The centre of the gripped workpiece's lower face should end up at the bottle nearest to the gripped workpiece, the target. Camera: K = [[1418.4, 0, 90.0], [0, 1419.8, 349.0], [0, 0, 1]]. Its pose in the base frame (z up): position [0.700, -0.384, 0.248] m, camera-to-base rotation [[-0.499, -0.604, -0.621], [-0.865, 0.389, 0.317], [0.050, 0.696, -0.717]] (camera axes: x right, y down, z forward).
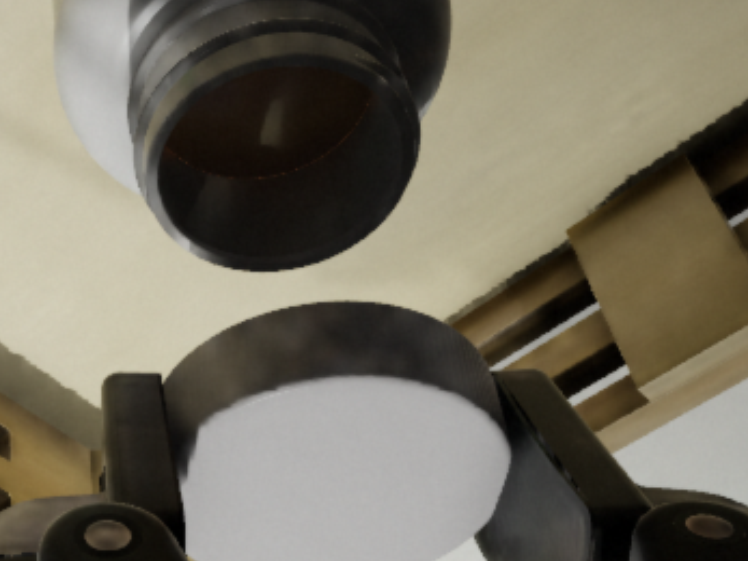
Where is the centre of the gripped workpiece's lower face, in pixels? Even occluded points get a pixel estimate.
(320, 419)
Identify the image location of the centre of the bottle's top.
(280, 171)
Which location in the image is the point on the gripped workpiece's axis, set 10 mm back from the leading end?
(331, 487)
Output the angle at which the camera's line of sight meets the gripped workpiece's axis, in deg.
51
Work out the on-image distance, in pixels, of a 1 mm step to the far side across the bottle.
6.1
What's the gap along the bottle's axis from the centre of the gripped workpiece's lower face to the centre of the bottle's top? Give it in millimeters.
32.8 mm
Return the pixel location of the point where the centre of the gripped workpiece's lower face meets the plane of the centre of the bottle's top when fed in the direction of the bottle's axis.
(279, 241)
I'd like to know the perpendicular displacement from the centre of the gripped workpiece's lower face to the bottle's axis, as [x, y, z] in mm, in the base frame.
[10.7, -5.0, 0.0]
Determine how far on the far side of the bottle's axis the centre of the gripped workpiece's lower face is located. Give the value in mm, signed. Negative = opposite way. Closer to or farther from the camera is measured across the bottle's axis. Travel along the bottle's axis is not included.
11.6
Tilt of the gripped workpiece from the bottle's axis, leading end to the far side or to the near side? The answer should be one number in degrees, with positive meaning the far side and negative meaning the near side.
-3
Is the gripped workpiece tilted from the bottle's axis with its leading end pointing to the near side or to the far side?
near side
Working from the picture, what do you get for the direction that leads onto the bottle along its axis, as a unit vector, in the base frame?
[0.00, 0.00, -1.00]
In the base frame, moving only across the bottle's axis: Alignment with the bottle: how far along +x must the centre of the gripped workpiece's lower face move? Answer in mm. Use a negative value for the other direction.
10.7
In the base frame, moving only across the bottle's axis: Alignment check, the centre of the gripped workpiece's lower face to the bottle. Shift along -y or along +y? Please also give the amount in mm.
5.0 mm -y
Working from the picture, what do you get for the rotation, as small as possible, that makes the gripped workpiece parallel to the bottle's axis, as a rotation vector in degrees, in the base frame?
[3, 2, 0]
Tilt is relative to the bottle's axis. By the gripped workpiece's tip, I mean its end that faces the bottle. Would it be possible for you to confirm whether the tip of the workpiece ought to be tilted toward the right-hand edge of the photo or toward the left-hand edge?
It ought to be tilted toward the left-hand edge.
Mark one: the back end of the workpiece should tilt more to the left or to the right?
right
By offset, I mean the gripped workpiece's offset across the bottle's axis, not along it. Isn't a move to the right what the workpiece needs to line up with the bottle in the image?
Yes
